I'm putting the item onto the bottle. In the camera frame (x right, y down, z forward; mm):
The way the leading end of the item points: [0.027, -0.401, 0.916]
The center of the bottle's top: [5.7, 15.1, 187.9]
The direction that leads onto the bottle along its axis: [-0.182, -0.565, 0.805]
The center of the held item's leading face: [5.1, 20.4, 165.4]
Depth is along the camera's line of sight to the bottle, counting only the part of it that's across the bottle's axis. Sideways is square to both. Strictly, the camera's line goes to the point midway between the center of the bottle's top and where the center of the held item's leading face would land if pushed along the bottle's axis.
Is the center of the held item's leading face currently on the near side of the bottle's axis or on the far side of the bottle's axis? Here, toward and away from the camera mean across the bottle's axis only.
near side
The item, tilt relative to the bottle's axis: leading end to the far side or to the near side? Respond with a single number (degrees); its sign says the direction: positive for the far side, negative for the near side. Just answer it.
+14
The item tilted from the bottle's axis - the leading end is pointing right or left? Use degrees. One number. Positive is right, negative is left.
+9
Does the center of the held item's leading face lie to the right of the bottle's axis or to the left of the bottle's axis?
left
